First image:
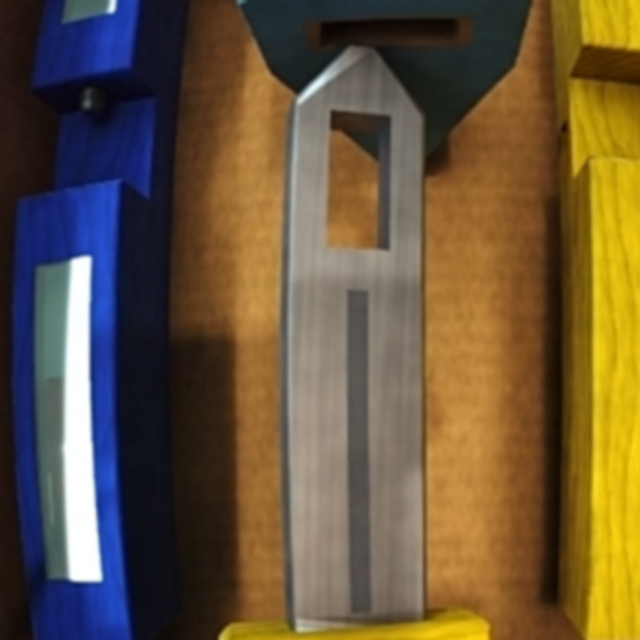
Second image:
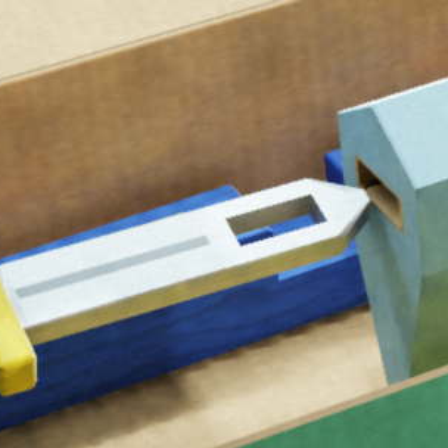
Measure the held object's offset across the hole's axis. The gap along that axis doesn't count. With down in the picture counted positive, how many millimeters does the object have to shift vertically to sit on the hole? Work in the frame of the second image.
-1.4 mm

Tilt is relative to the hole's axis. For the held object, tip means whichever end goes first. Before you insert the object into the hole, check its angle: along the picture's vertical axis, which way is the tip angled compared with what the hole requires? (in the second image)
Down

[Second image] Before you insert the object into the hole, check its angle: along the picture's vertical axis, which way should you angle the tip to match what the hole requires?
Up

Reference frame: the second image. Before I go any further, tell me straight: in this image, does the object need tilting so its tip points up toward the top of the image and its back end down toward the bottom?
Yes

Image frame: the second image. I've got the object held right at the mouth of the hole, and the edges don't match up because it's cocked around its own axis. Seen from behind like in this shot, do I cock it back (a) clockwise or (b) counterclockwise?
b

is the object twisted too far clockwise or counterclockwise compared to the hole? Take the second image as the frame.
clockwise

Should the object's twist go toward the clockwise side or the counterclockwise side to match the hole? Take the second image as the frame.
counterclockwise

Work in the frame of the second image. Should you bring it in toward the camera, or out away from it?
In toward the camera

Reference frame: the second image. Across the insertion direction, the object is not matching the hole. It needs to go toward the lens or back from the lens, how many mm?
Toward the lens, 6.9 mm.
